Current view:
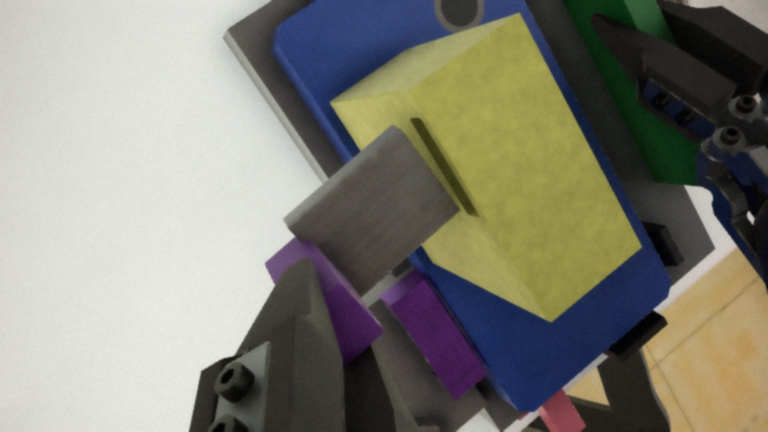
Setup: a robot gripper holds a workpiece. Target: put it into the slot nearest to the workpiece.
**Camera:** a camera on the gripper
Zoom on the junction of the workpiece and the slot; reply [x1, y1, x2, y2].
[240, 50, 550, 360]
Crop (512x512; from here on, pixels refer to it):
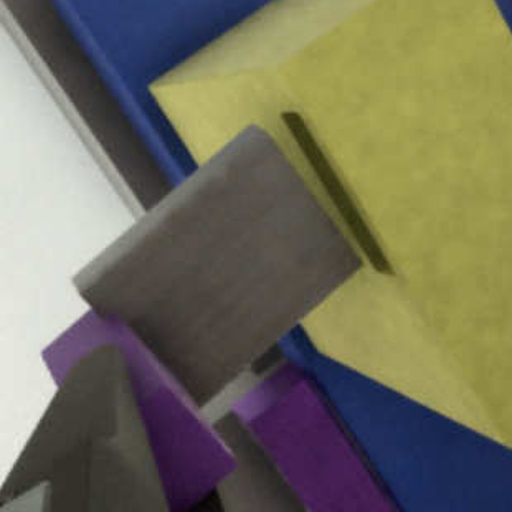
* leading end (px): [310, 194]
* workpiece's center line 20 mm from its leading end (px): [206, 285]
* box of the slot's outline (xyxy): [279, 111, 397, 277]
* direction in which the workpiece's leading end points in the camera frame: [0.75, -0.66, 0.06]
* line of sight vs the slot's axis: 72 degrees
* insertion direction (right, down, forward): [0.79, -0.58, 0.19]
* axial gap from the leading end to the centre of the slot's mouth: 3.4 mm
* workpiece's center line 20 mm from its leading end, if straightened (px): [200, 275]
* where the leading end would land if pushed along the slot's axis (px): [328, 181]
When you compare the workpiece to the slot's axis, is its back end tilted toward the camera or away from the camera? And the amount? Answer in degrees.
7 degrees away
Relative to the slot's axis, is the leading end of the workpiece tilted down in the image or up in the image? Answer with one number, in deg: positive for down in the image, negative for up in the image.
-5
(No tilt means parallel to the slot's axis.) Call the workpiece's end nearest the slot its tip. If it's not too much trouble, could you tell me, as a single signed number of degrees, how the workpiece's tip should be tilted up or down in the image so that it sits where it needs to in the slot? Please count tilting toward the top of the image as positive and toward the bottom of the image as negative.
-5°
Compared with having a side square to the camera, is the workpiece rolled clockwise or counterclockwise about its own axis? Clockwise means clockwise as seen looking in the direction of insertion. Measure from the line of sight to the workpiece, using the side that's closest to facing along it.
clockwise
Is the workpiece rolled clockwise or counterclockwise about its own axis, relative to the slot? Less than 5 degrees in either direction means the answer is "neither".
clockwise
